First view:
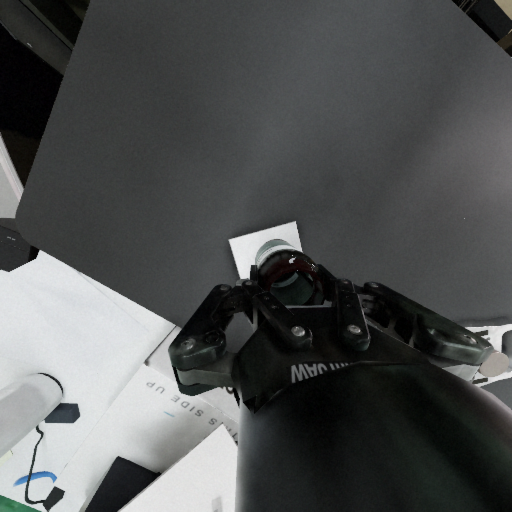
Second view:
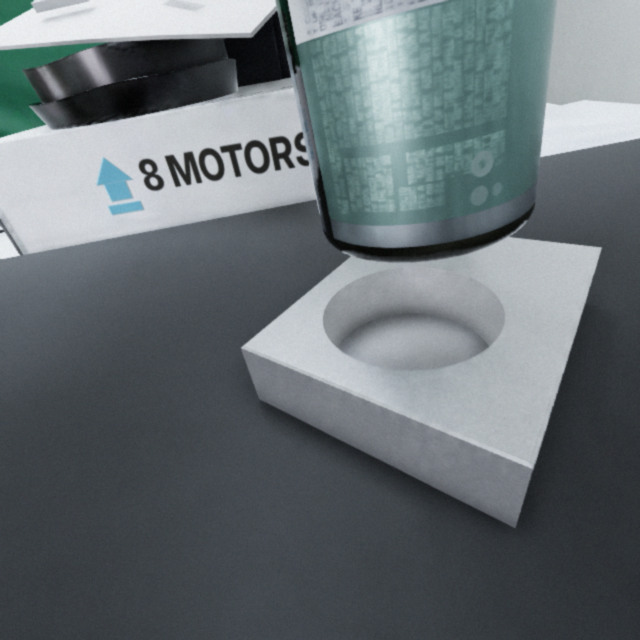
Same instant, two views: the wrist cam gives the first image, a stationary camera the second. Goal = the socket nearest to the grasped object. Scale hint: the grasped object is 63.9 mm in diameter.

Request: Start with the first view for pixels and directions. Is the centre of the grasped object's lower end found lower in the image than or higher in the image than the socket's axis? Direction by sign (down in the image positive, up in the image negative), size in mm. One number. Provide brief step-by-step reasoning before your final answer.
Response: Leading end at [275, 260], socket at [276, 257]
Gap along the axis ≈ 32.2 mm
Pushed straight in, it lands at [273, 256]
Its miss has a component of 0.9 px up in the image
Scale that way ≈ 0.57 px/mm
Offset = 0.9 / 0.57 = 1.6 mm
Answer: -1.6
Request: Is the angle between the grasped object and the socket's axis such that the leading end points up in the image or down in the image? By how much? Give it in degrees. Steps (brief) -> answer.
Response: Leading end at [275, 260]
50 mm back along its center line: [281, 271]
If it were straight, that would be at [281, 268]
The difference has a component of 2.2 px down in the image
At about 0.81 px/mm, that's 2.2 / 0.81 = 2.7 mm
Its rear end leans asin(2.7 / 50) = 3° that way, so its leading end points up in the image
Answer: 3° up
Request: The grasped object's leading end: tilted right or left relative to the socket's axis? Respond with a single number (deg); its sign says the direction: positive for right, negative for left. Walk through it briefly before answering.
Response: Leading end at [275, 260]
50 mm back along its center line: [281, 271]
If it were straight, that would be at [281, 268]
The difference has a component of 0.8 px right
At about 0.84 px/mm, that's 0.8 / 0.84 = 1.0 mm
Its rear end leans asin(1.0 / 50) = 1° that way, so its leading end points left
Answer: -1
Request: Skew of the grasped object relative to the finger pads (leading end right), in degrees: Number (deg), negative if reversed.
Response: -1
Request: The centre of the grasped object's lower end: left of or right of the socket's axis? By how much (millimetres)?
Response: 5.4 mm left
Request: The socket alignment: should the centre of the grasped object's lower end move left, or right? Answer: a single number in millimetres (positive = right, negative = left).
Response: 5.4
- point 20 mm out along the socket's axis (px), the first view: [278, 259]
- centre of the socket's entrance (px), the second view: [408, 309]
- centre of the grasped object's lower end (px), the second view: [421, 223]
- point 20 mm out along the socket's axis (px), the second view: [407, 261]
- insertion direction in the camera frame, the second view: [0.15, 0.80, 0.57]
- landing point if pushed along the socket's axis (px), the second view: [421, 304]
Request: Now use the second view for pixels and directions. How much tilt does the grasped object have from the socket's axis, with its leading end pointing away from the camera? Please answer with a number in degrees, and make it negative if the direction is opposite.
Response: -1
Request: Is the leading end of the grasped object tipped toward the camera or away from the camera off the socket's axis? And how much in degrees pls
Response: 1° toward
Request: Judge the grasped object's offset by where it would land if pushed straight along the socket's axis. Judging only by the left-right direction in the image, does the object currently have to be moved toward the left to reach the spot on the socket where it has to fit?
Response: Yes
